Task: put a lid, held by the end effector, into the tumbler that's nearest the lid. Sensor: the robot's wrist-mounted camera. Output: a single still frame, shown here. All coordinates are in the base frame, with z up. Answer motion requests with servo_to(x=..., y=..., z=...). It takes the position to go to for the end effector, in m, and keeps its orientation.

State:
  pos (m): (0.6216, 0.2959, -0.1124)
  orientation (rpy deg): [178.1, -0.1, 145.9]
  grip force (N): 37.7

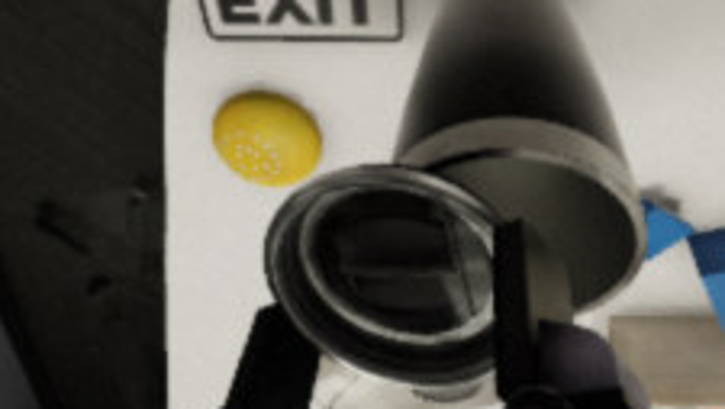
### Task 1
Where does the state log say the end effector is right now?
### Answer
(0.6216, 0.2959, -0.1124)

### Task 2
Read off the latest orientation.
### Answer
[178.1, -0.1, 145.9]
